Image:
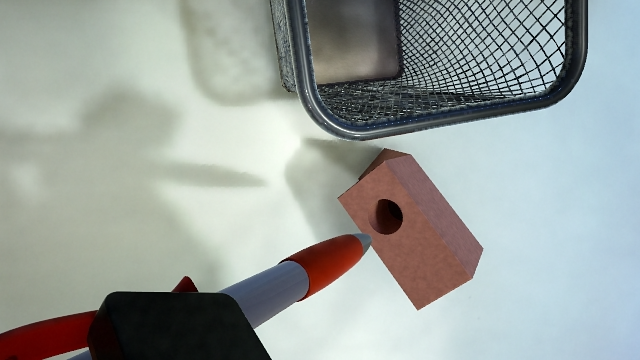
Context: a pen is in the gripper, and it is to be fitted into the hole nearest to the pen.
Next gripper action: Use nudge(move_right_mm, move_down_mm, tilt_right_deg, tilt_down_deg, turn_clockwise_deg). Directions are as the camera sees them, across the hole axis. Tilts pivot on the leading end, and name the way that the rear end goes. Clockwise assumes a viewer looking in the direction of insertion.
nudge(-0.8, -3.6, 0, 3, 0)

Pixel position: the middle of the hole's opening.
(385, 216)

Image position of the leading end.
(366, 239)

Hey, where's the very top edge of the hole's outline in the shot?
(385, 198)

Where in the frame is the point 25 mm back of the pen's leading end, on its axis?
(339, 254)

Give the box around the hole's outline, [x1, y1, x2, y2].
[367, 198, 402, 234]

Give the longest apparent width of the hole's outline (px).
37

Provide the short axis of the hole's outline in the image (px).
34

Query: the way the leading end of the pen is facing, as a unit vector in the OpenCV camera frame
[0.43, -0.06, 0.90]

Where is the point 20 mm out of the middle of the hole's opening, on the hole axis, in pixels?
(368, 226)

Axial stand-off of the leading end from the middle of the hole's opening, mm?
25 mm

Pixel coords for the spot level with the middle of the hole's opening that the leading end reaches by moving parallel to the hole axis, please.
(386, 225)
